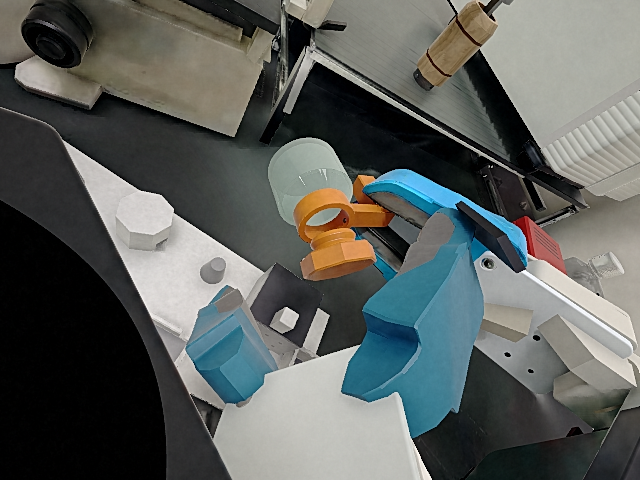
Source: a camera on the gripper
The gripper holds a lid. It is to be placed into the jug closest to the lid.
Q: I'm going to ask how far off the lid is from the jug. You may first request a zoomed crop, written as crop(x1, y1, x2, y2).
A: crop(270, 180, 370, 280)
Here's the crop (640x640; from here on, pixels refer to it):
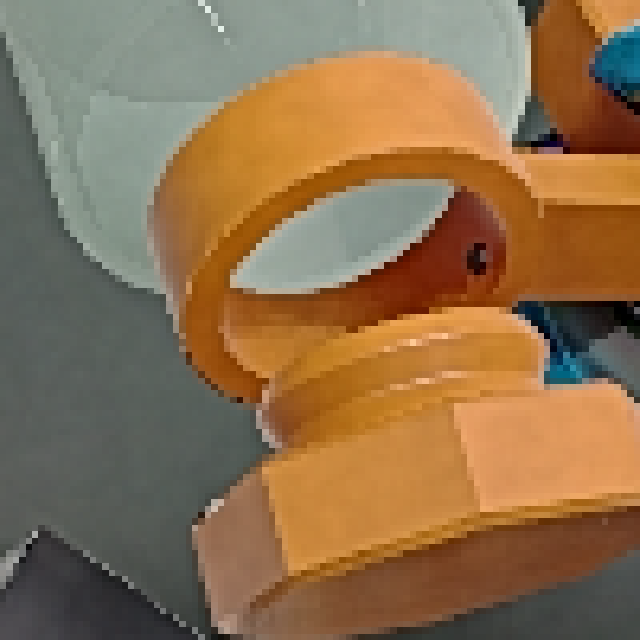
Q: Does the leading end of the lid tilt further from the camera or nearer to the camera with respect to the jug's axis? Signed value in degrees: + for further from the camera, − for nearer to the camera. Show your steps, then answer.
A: If it were straight, the lid would be seen about 55° from end-on
It's seen about 73° from end-on
Its rear end leans 73 - 55 = 18° further from the camera, so its leading end points nearer to the camera
Final answer: -18
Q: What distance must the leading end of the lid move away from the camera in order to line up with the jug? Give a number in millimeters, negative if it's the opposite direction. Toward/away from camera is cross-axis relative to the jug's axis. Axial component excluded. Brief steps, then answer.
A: Leading end at (395, 362), jug at (366, 288)
Gap along the axis ≈ 10.1 mm
Pushed straight in, it lands at (364, 290)
Its miss has a component of 0.8 px further from the camera
Scale that way ≈ 5.85 px/mm
Offset = 0.8 / 5.85 = 0.1 mm
Final answer: -0.1
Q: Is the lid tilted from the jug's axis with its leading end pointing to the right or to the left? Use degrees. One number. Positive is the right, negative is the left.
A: 8
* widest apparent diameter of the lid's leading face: 285 px
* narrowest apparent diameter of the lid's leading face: 81 px
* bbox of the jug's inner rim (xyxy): [221, 178, 507, 386]
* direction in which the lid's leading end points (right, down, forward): [-0.24, -0.93, 0.28]
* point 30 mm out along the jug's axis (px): (466, 518)
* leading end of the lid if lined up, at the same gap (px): (397, 360)
